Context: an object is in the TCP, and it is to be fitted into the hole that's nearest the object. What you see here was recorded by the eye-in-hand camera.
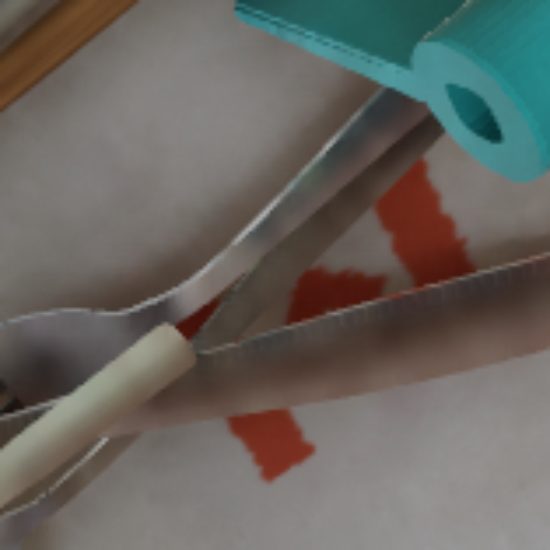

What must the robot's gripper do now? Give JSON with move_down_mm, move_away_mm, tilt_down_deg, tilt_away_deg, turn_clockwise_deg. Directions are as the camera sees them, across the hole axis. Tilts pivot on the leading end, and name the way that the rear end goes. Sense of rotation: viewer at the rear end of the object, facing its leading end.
{"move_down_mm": 0.1, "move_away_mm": -4.8, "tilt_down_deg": 1, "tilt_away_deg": 0, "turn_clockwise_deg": 0}
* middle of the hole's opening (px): (474, 113)
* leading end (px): (183, 339)
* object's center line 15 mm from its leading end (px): (72, 424)
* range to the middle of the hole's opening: 16.0 cm
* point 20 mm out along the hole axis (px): (294, 253)
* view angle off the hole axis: 72°
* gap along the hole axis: 33.1 mm
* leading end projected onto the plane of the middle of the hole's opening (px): (459, 123)
